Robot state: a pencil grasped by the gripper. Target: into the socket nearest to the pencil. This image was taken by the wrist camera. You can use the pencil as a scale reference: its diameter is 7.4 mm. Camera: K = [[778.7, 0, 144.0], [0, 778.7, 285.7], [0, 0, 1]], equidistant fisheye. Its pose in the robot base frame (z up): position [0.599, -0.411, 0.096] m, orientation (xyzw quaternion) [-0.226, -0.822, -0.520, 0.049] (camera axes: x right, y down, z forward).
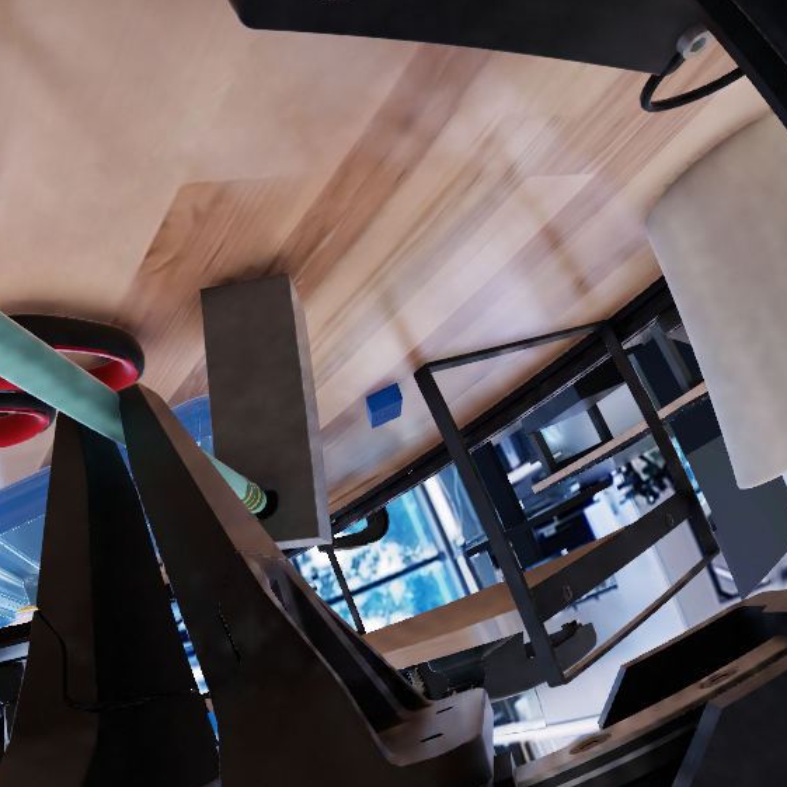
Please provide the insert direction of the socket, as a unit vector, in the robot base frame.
[0.00, 1.00, 0.00]
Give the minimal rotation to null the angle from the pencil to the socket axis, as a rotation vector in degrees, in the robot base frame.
[-6, 0, -4]
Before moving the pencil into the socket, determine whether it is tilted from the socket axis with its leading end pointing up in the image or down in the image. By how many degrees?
4 deg down
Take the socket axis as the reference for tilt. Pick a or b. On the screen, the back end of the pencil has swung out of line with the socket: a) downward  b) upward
b
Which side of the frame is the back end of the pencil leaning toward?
Left
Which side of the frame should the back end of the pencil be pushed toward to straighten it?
Right
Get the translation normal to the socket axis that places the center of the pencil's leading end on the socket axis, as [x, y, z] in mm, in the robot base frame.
[-0.7, 0.0, 0.0]
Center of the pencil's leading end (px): [255, 501]
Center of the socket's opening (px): [259, 501]
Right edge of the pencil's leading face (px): [267, 500]
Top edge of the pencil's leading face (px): [255, 489]
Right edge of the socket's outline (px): [278, 499]
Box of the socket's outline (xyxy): [240, 482, 278, 520]
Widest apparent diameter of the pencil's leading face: 25 px
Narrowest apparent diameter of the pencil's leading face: 23 px
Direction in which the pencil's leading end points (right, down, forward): [0.41, 0.41, 0.81]
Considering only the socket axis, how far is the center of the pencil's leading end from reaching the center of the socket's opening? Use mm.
Can't tell exactly from nearly end-on: probably 0 to 6 mm. A look from the side would help.
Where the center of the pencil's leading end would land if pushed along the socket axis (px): [257, 502]
